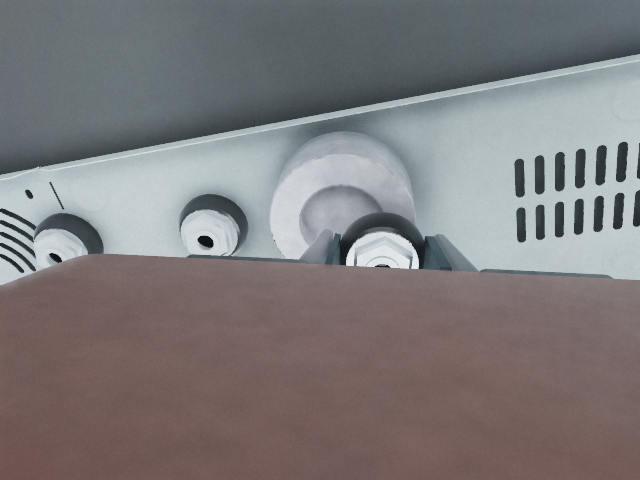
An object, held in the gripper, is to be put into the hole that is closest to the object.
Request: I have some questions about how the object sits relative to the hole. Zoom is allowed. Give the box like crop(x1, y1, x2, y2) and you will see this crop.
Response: crop(270, 120, 520, 370)
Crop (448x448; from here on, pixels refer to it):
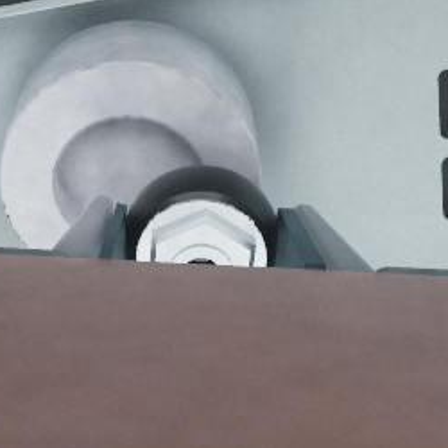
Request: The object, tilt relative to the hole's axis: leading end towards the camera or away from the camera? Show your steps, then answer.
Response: If it were straight, the object would be seen about 31° from end-on
It's seen about 28° from end-on
Its tail end leans 31 - 28 = 3° towards the camera, so its leading end points away from the camera
Final answer: away
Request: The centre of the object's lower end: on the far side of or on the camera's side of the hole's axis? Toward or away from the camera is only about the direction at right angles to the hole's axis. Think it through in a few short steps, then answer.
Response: Leading end at (200, 235), hole at (128, 186)
Gap along the axis ≈ 14.3 mm
Pushed straight in, it lands at (199, 199)
Its miss has a component of 11.3 px away from the camera
Scale that way ≈ 4.25 px/mm
Offset = 11.3 / 4.25 = 2.7 mm
Final answer: far side
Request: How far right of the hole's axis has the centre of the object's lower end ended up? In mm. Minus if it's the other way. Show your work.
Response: Leading end at (200, 235), hole at (128, 186)
Gap along the axis ≈ 14.3 mm
Pushed straight in, it lands at (199, 199)
Its miss has a component of 70.8 px right
Scale that way ≈ 4.85 px/mm
Offset = 70.8 / 4.85 = 14.6 mm
Final answer: 14.6
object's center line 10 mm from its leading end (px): (201, 260)
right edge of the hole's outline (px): (206, 188)
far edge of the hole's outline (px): (128, 252)
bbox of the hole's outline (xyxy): [52, 116, 205, 251]
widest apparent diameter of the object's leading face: 154 px
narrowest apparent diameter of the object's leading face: 135 px
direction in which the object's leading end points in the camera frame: [0.10, -0.45, 0.89]
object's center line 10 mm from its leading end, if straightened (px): (201, 263)
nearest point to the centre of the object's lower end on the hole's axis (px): (125, 221)
